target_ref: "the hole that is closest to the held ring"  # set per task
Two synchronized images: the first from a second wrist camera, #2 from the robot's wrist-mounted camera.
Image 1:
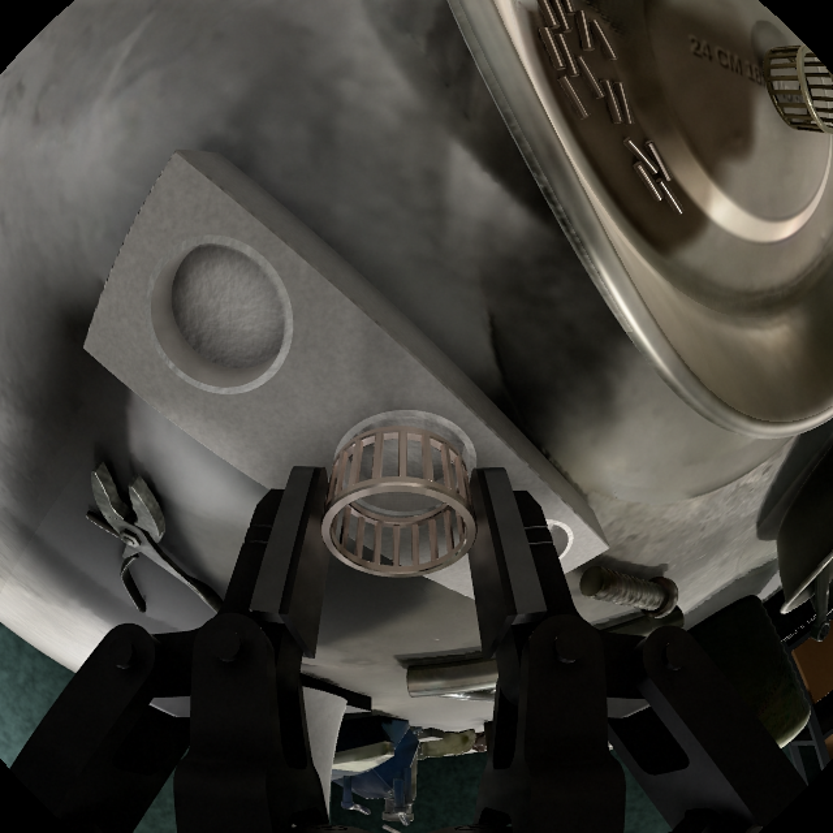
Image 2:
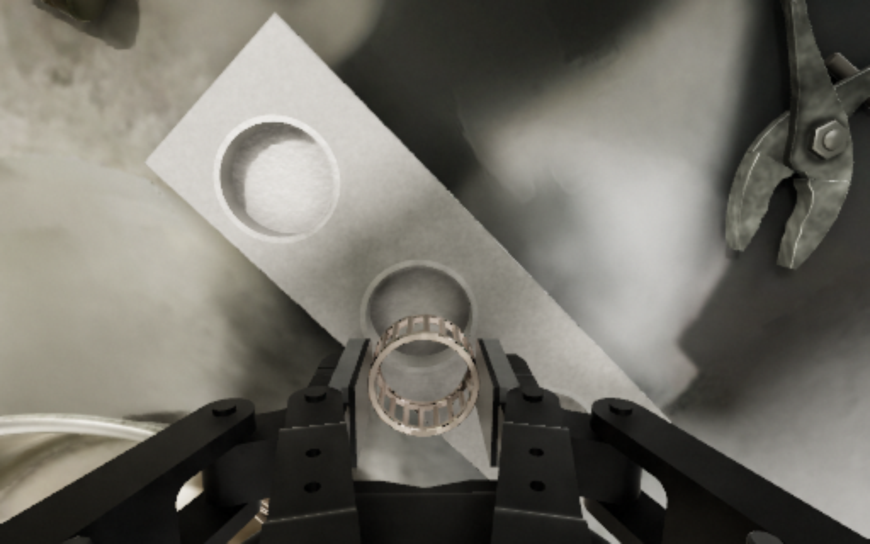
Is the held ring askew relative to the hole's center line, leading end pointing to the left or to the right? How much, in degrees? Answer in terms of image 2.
1° left

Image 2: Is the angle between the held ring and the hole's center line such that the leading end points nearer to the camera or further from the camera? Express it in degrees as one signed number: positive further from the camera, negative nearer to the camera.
0

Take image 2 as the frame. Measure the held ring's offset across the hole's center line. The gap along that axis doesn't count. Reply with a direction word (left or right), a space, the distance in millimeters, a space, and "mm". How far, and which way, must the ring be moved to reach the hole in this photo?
left 2.4 mm

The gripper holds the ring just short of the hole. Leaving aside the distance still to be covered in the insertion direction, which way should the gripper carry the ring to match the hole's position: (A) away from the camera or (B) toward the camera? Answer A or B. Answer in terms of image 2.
B

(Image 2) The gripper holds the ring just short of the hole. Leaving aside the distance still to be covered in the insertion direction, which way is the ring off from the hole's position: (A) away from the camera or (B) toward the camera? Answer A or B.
A

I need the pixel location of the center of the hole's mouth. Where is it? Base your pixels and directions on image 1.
(405, 469)

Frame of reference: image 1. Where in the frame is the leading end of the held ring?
(399, 479)

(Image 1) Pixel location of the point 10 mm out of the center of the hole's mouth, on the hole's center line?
(406, 494)

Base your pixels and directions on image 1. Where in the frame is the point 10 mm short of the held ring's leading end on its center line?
(398, 510)

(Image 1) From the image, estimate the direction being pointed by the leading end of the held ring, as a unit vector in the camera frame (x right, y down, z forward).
[-0.03, -0.57, 0.82]

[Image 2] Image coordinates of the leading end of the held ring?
(423, 361)

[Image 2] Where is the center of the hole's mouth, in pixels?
(419, 317)

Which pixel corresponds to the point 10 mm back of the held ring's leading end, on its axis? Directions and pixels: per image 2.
(423, 374)

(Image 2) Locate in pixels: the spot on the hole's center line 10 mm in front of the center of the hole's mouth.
(418, 327)

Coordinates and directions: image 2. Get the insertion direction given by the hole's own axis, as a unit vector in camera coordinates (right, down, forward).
[-0.01, -0.22, 0.98]

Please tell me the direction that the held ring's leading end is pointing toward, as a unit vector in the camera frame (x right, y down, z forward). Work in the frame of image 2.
[-0.02, -0.22, 0.98]

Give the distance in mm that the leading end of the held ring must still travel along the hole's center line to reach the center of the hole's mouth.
14.9 mm

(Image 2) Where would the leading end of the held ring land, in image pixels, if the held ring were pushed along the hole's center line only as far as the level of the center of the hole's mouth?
(424, 345)

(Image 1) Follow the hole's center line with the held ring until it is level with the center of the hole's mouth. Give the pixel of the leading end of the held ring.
(398, 441)

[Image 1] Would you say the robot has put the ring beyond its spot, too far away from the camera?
No

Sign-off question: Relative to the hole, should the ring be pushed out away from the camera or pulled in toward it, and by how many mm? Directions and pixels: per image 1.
Out away from the camera, 10.5 mm
